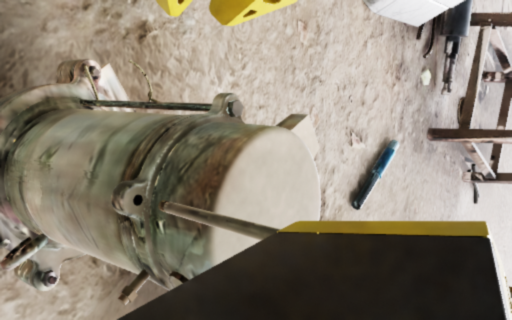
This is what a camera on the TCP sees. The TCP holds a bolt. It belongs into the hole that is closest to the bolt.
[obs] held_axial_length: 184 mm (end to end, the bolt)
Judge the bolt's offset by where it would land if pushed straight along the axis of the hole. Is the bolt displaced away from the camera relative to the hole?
No
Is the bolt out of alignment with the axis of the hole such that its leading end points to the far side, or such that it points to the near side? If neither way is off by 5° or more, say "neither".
far side
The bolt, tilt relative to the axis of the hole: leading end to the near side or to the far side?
far side
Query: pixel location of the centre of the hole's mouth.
(137, 200)
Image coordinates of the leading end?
(162, 205)
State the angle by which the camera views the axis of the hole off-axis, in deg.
38°
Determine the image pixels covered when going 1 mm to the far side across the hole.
1.6
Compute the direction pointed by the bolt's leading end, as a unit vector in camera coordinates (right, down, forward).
[-0.53, -0.02, 0.85]
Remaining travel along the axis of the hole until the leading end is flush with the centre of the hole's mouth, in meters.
0.0219 m
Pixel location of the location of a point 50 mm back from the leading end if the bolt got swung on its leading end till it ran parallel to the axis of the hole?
(239, 223)
